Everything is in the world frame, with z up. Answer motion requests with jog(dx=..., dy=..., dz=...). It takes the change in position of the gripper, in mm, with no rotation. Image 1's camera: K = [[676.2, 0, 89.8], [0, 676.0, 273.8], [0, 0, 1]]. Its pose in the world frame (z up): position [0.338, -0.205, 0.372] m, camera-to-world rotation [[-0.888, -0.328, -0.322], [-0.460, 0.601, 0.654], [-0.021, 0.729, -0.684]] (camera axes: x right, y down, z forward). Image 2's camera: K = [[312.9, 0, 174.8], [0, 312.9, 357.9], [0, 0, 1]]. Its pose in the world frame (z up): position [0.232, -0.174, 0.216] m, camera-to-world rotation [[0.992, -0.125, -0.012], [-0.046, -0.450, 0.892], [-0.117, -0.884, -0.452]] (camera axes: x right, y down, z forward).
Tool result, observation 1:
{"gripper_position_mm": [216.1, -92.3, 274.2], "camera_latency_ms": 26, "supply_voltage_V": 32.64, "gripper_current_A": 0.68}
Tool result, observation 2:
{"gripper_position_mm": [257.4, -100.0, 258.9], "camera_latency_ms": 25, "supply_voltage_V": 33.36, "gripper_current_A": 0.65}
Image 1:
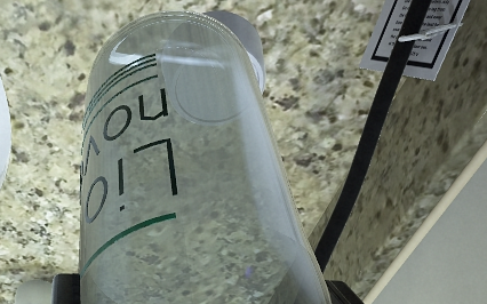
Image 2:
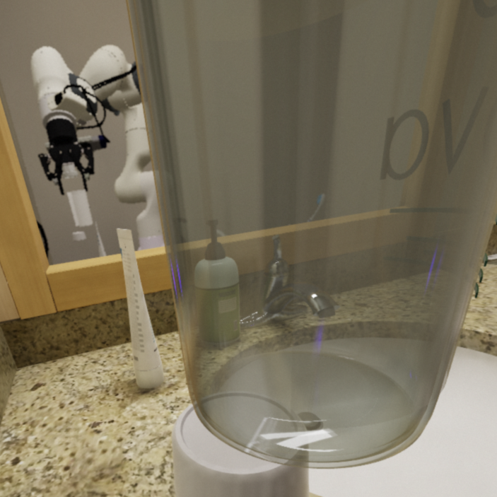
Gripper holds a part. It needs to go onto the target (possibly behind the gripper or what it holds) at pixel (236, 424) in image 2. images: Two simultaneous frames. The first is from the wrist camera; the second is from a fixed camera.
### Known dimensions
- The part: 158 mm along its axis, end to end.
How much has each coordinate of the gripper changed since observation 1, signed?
[41.3, -7.7, -15.3]
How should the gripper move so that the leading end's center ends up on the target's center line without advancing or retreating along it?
jog(dx=-16.9, dy=-5.1, dz=0.0)
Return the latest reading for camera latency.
25 ms
